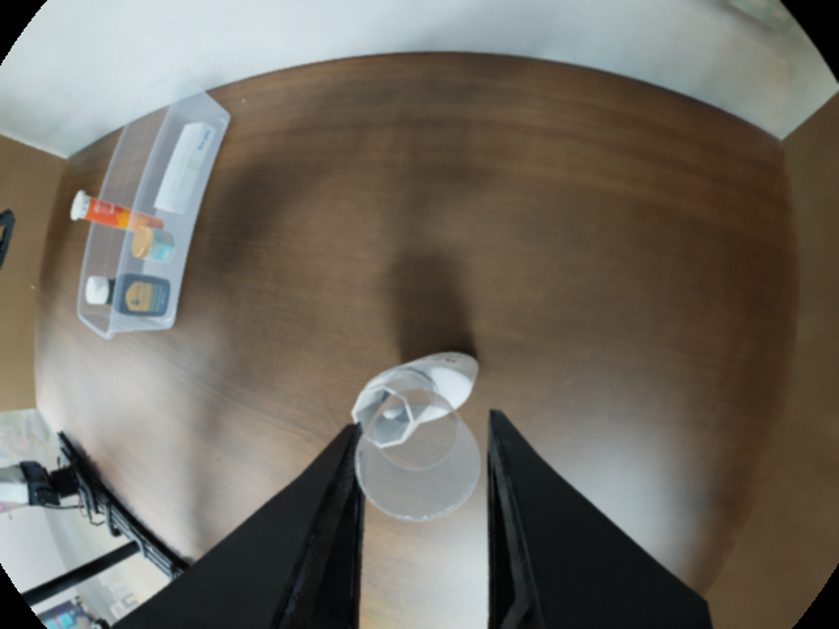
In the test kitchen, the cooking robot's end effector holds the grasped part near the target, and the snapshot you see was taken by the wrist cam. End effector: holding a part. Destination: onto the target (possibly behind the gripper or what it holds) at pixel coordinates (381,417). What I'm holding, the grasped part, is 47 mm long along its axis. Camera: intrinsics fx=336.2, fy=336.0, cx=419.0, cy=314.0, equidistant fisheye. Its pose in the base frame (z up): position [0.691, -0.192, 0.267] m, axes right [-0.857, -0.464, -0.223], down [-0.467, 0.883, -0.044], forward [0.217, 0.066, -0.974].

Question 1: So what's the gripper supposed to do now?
Swing the part's tail end 13.6° left and 6.3° toward the bottom of the picture, pivoting on its leading end. Shift the part 15.4 mm left and 2.3 mm toward the top of the picture. Then guide it straight on.
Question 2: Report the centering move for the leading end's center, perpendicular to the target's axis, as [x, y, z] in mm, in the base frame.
[14.7, 5.3, 0.0]
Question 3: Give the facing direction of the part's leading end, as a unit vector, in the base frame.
[0.15, 0.21, -0.97]
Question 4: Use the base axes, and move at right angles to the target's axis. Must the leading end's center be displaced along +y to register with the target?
yes
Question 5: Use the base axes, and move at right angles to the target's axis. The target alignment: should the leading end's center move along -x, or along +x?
+x
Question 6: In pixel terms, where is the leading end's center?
x=416, y=430
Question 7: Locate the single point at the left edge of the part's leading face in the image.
x=373, y=428
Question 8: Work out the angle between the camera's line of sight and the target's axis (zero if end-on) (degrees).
24.3°
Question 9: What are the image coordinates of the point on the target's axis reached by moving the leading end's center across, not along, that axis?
x=376, y=421
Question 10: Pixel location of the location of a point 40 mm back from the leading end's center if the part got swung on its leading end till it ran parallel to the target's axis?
x=380, y=473
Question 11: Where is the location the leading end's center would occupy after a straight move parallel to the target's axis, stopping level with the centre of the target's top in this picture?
x=420, y=425
